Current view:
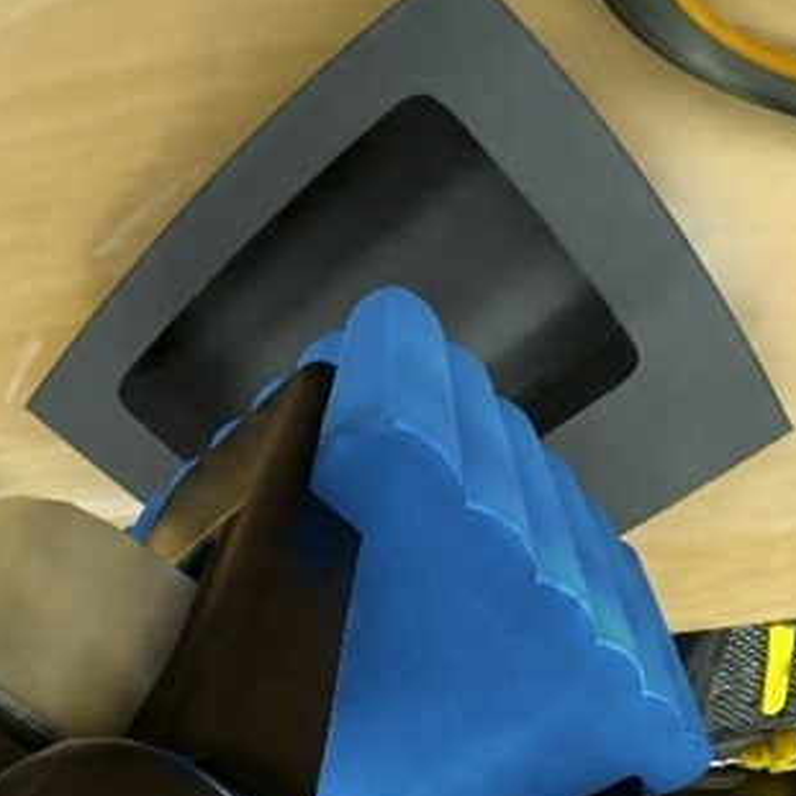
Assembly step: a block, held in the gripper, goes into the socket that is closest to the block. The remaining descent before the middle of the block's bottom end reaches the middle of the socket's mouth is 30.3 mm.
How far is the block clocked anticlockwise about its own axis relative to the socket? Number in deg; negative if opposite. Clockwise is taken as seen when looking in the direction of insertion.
0

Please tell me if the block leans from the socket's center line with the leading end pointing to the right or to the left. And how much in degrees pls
Left, 1 degree

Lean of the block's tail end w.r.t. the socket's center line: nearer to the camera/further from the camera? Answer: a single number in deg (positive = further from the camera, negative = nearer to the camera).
-2

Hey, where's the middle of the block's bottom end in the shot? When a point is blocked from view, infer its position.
(329, 590)

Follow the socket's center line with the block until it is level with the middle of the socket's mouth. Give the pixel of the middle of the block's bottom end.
(354, 454)

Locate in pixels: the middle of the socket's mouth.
(363, 375)

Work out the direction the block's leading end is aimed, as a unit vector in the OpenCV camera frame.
[0.06, -0.61, 0.79]

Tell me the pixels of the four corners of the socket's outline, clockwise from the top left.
(102, 399), (423, 82), (652, 366), (324, 583)

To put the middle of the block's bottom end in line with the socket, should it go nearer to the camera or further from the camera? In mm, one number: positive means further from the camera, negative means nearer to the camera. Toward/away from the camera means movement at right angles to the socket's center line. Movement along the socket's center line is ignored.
-13.7

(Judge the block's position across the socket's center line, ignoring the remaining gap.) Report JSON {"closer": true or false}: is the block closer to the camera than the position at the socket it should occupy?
{"closer": false}

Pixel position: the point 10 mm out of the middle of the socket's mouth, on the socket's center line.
(357, 408)

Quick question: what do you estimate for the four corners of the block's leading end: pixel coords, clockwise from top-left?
(49, 603), (395, 269), (653, 568), (295, 768)
